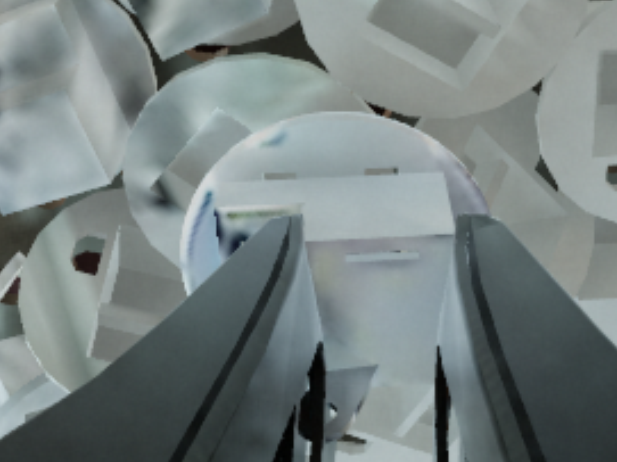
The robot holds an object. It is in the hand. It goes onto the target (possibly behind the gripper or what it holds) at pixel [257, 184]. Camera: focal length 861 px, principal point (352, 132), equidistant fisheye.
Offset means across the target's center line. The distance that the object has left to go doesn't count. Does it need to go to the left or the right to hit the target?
left
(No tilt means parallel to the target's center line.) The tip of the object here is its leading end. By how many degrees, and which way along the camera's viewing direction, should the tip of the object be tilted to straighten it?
8° toward the camera
